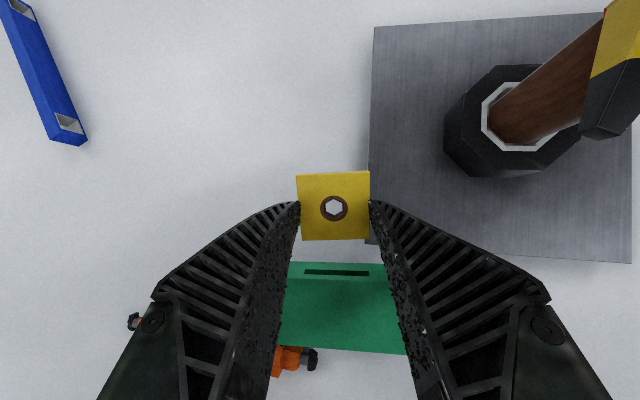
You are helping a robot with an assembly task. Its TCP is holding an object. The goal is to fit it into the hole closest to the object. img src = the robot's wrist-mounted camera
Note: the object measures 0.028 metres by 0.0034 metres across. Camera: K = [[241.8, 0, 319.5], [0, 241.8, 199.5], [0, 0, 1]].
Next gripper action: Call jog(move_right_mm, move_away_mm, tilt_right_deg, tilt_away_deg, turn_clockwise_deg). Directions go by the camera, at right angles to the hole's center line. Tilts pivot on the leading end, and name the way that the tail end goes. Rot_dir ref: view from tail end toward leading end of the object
jog(-0.2, 0.2, 0, 3, 5)
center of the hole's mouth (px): [336, 272]
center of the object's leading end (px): [335, 238]
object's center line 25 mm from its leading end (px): [332, 180]
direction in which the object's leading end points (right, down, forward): [0.06, 0.94, 0.33]
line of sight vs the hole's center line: 57°
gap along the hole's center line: 17 mm
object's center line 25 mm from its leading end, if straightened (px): [332, 179]
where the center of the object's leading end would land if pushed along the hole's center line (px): [336, 272]
